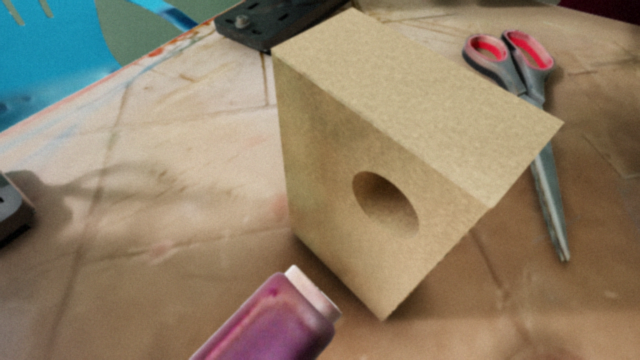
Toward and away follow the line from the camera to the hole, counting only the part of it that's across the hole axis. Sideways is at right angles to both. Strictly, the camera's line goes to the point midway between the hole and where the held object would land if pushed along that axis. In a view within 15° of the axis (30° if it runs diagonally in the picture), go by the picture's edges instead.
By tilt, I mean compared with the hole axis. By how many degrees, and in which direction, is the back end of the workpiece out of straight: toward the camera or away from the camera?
12°, away from the camera
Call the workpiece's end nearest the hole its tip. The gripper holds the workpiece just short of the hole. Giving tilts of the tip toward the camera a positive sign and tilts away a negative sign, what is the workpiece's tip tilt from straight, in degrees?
+12°
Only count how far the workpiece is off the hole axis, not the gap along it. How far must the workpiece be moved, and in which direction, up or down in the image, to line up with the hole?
3.8 mm up
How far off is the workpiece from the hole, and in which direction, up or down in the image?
3.8 mm down
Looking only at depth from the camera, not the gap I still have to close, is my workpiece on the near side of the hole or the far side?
It's on the near side.
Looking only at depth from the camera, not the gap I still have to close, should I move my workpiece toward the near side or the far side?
Toward the far side.
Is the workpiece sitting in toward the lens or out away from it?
in
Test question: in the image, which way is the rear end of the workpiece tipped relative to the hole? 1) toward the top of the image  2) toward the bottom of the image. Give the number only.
2
